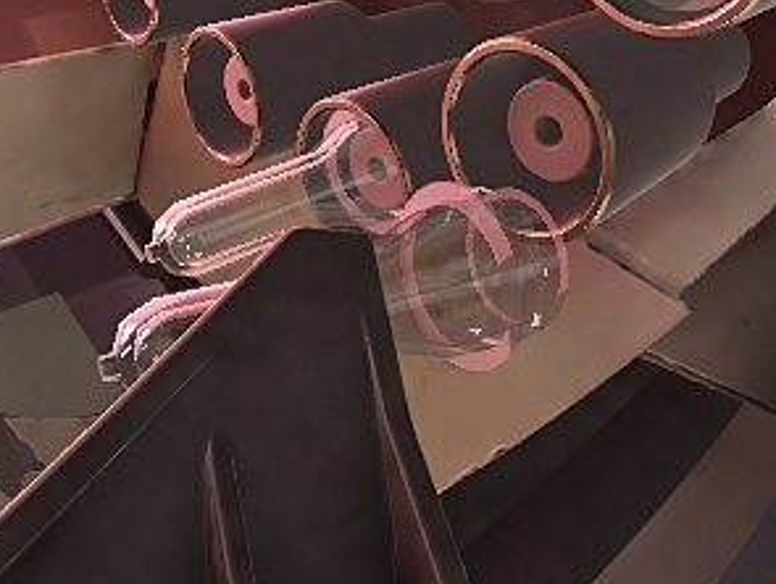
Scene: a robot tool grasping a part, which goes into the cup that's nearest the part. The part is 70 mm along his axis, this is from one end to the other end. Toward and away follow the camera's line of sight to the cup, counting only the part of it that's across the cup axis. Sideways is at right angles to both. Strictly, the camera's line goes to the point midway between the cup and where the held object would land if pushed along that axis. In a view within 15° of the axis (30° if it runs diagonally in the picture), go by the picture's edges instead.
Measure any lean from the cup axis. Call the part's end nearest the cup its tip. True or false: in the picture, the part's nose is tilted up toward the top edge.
False

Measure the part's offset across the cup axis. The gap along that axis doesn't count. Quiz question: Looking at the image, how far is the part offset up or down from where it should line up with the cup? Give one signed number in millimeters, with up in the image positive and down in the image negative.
-17.3 mm

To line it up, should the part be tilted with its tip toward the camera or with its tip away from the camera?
Tilt it 4° with its tip away from the camera.

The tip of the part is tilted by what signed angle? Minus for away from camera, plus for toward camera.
+4°
